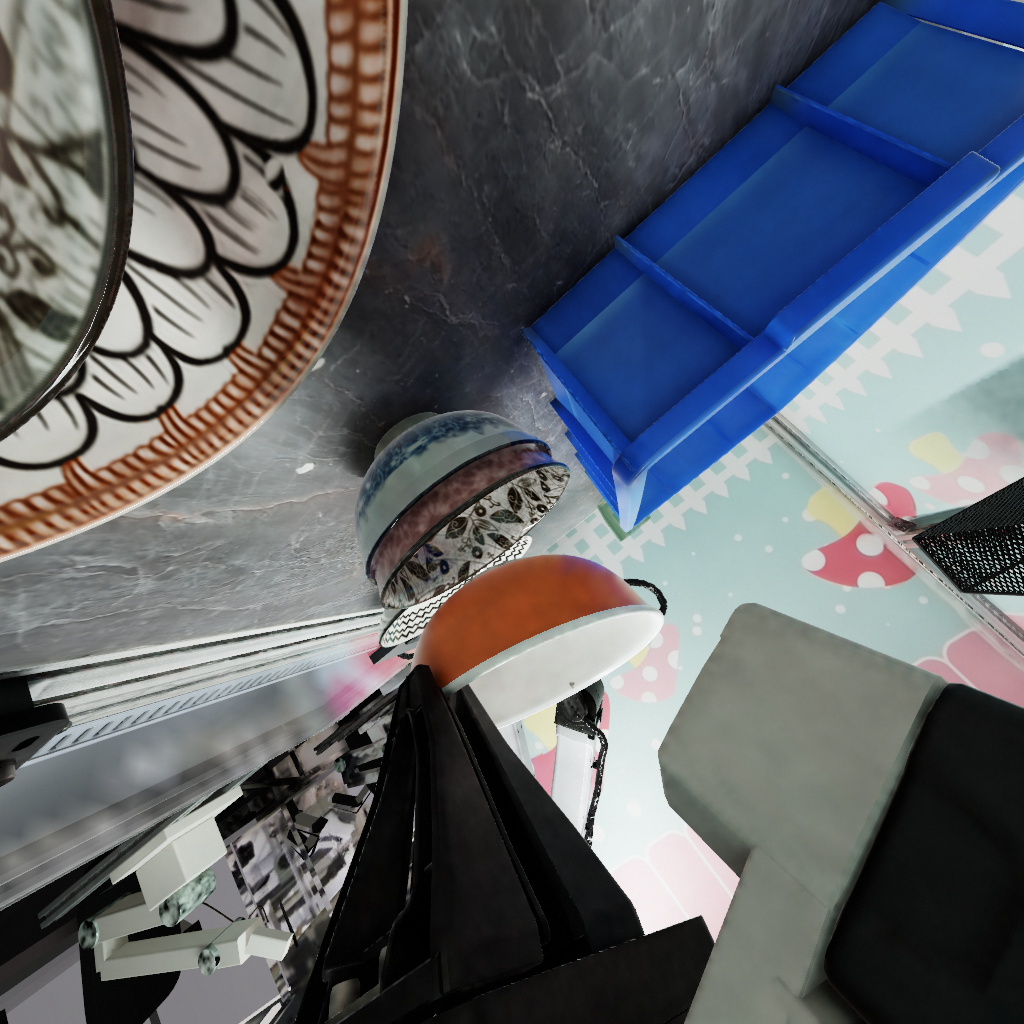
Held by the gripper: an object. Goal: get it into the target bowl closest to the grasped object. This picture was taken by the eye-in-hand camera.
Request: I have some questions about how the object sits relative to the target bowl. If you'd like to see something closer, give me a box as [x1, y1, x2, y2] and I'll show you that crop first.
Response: [220, 360, 610, 750]
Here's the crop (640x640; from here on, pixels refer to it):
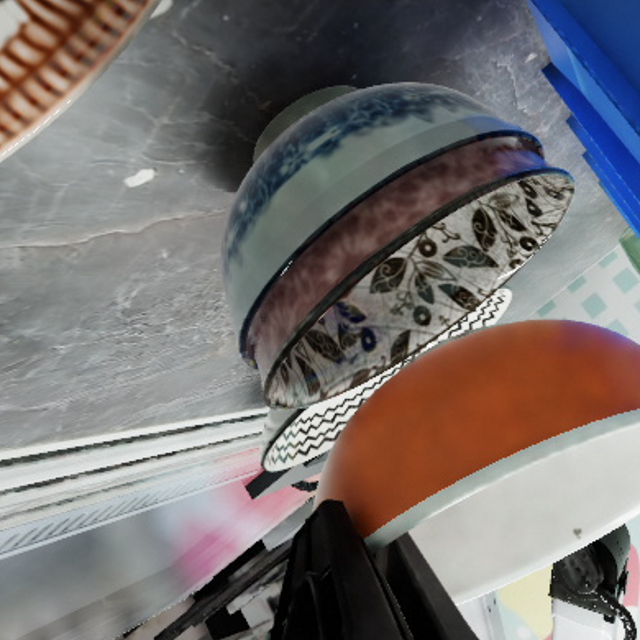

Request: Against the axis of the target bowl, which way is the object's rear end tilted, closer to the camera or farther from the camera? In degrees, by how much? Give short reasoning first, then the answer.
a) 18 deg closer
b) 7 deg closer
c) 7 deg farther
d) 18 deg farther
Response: If it were straight, the object would be seen about 83° from end-on
It's seen about 65° from end-on
Its rear end leans 83 - 65 = 18° closer to the camera, so its leading end points farther from the camera
=> a

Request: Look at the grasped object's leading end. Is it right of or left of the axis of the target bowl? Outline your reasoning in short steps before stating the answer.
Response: Leading end at (464, 373), target bowl at (432, 297)
Gap along the axis ≈ 26.0 mm
Pushed straight in, it lands at (416, 307)
Its miss has a component of 19.1 px left
Scale that way ≈ 3.13 px/mm
Offset = 19.1 / 3.13 = 6.1 mm
=> Left

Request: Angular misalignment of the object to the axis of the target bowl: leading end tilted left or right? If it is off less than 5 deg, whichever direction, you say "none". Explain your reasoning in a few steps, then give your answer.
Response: Leading end at (464, 373)
50 mm back along its center line: (534, 533)
If it were straight, that would be at (566, 514)
The difference has a component of 34.8 px left
At about 3.68 px/mm, that's 34.8 / 3.68 = 9.5 mm
Its rear end leans asin(9.5 / 50) = 11° that way, so its leading end points right
=> Right

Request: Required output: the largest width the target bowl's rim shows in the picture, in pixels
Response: 364 px

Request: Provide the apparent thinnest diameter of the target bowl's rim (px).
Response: 94 px

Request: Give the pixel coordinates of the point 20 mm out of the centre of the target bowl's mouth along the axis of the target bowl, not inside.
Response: (469, 347)
